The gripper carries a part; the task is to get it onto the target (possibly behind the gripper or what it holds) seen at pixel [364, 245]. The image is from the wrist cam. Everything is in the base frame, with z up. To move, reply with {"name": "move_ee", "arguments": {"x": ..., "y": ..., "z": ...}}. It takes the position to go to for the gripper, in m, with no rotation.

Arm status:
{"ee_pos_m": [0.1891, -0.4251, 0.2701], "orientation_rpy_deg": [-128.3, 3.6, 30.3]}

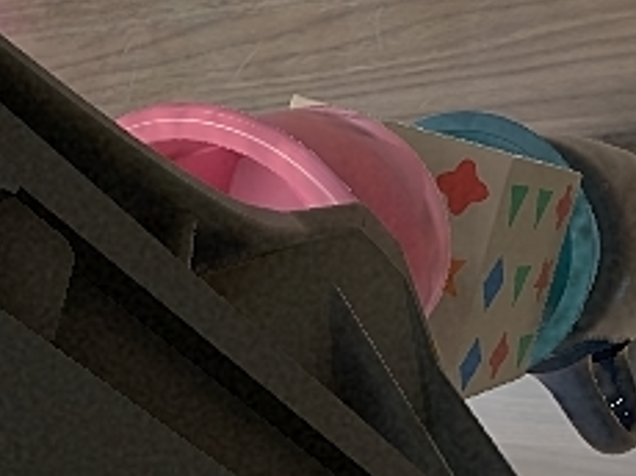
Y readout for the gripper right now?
-0.4251 m
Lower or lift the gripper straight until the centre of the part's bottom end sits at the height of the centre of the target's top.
{"name": "move_ee", "arguments": {"x": 0.1891, "y": -0.4251, "z": 0.2551}}
